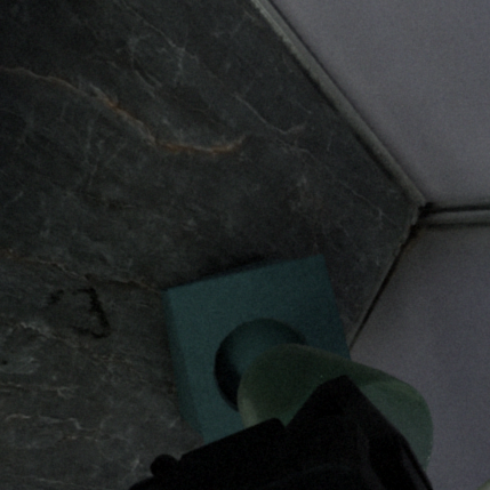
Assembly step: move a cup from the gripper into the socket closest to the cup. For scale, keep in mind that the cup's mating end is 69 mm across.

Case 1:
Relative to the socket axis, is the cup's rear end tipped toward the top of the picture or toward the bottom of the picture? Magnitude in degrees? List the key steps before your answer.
Leading end at [282, 387]
20 mm back along its center line: [296, 400]
If it were straight, that would be at [285, 391]
The difference has a component of 9.9 px toward the bottom of the picture
At about 1.73 px/mm, that's 9.9 / 1.73 = 5.7 mm
Its rear end leans asin(5.7 / 20) = 17° that way, so its leading end points toward the top of the picture
So: 17 deg down
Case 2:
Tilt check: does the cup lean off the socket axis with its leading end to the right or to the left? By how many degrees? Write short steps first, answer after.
Leading end at [282, 387]
20 mm back along its center line: [296, 400]
If it were straight, that would be at [285, 391]
The difference has a component of 11.0 px to the right
At about 1.68 px/mm, that's 11.0 / 1.68 = 6.5 mm
Its rear end leans asin(6.5 / 20) = 19° that way, so its leading end points to the left
So: 19 deg left
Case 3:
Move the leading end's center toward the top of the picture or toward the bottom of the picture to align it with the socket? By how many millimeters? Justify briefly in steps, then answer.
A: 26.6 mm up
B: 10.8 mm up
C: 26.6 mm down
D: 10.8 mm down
Leading end at [282, 387], socket at [265, 367]
Gap along the axis ≈ 32.1 mm
Pushed straight in, it lands at [277, 382]
Its miss has a component of 15.6 px toward the bottom of the picture
Scale that way ≈ 1.44 px/mm
Offset = 15.6 / 1.44 = 10.8 mm
So: B
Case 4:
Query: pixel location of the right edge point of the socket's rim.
[314, 366]
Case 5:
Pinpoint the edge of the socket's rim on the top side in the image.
[266, 316]
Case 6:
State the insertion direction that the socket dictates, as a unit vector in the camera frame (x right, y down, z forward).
[-0.23, 0.12, 0.97]
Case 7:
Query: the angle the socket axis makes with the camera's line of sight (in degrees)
6
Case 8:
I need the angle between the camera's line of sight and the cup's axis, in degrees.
35
